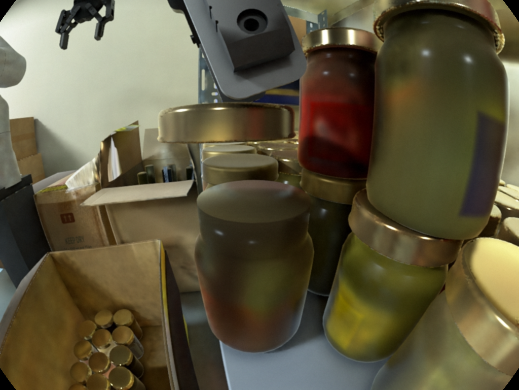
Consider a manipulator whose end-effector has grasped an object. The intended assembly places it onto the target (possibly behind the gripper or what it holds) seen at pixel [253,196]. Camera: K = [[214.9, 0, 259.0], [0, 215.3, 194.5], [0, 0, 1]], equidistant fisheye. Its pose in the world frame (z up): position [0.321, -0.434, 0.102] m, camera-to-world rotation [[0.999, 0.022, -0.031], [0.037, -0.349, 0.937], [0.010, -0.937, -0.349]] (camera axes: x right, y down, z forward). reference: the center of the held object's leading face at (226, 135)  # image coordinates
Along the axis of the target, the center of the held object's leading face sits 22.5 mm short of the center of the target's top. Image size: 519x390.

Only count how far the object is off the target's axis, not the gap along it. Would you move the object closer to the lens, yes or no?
Yes
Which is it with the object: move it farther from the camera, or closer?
Move it closer to the camera, 5.0 mm.
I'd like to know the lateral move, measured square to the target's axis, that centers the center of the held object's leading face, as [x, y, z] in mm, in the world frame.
[10.5, -3.7, 0.0]
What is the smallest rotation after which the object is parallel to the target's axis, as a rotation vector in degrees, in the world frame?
[0, 0, 0]
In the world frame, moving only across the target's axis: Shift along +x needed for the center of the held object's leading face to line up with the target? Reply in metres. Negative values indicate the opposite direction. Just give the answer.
0.0105
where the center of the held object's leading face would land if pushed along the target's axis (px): (228, 192)
